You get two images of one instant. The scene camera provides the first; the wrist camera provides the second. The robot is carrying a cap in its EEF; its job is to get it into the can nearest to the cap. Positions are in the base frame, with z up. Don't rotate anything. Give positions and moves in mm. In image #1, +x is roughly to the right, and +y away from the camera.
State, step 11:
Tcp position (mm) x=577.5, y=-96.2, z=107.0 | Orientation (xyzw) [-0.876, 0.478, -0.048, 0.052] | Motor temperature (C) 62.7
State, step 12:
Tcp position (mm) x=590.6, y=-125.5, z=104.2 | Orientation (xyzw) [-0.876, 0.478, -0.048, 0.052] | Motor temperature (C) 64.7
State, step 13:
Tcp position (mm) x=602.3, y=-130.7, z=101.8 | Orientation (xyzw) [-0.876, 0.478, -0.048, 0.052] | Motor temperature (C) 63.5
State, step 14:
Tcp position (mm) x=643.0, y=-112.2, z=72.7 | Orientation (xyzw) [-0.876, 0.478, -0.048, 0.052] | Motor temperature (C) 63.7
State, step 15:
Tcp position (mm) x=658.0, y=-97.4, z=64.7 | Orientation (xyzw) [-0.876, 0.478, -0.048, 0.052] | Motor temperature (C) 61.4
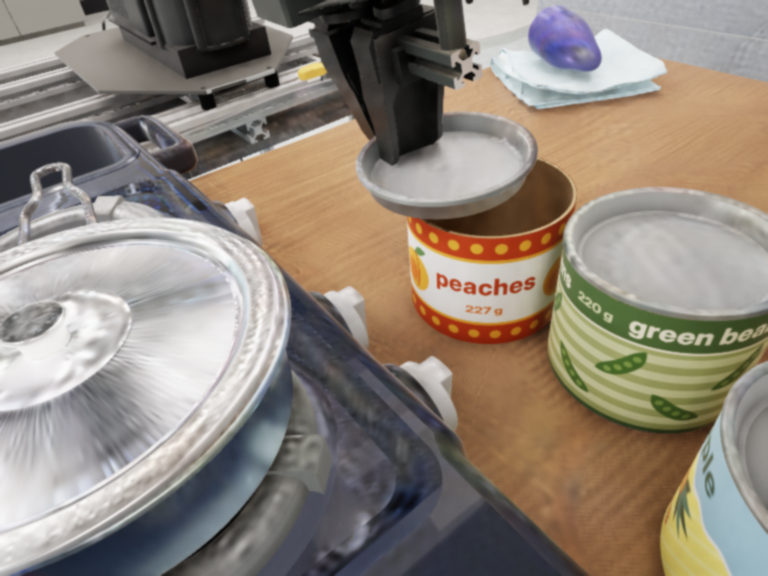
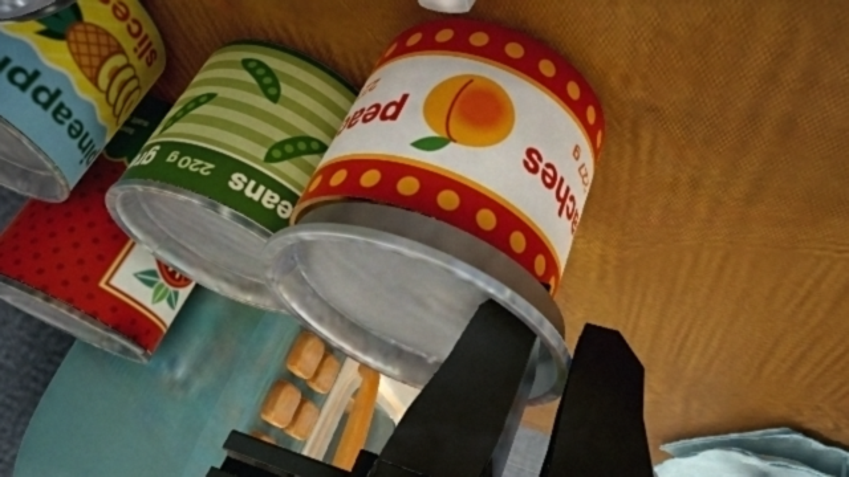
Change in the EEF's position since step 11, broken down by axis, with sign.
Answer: x=80.5, y=-1.2, z=-42.3

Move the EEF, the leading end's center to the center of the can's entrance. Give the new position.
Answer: x=674.8, y=-96.5, z=55.5
